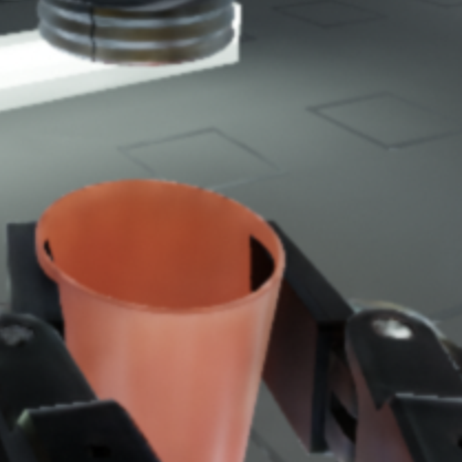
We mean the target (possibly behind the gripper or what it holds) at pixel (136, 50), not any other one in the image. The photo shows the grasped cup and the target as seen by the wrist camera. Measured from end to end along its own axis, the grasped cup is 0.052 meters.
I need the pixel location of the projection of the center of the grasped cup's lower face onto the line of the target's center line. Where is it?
(133, 226)

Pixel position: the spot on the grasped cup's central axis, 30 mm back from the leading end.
(151, 388)

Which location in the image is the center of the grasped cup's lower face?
(157, 234)

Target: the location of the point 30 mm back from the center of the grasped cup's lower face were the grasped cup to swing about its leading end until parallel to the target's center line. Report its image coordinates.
(153, 389)

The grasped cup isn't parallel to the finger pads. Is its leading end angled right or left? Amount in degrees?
Left, 1°

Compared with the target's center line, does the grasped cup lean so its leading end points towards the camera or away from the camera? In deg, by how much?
0°

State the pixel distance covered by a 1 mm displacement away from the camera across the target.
2.0

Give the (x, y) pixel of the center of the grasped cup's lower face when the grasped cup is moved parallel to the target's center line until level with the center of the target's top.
(161, 55)

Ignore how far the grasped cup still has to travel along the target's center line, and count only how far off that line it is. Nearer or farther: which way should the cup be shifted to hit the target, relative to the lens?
Farther

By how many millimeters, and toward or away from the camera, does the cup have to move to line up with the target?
2.0 mm away from the camera.

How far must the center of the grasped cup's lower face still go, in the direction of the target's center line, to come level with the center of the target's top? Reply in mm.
31.2 mm
